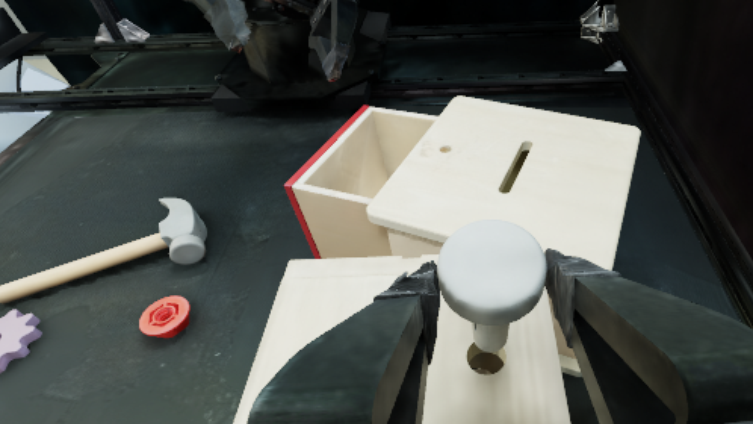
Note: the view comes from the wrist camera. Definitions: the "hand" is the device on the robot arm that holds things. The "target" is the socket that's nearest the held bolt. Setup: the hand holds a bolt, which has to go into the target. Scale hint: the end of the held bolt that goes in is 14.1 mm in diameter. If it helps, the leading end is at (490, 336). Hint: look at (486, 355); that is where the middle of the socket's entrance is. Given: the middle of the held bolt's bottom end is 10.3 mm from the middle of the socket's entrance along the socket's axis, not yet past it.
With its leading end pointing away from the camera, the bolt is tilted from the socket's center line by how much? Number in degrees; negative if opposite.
7

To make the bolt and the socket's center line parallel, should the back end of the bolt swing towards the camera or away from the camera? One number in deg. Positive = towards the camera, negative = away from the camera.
-7

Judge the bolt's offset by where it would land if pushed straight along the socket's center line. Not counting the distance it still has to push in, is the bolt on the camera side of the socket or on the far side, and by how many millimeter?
On the far side, 3.0 mm.

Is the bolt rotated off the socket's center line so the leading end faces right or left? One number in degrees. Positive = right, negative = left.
0
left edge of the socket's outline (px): (466, 355)
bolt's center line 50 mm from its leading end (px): (491, 270)
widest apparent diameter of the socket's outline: 40 px
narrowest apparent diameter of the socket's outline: 36 px
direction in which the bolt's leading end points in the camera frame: [0.03, 0.62, 0.78]
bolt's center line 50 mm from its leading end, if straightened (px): (491, 253)
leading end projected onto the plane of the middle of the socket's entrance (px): (490, 349)
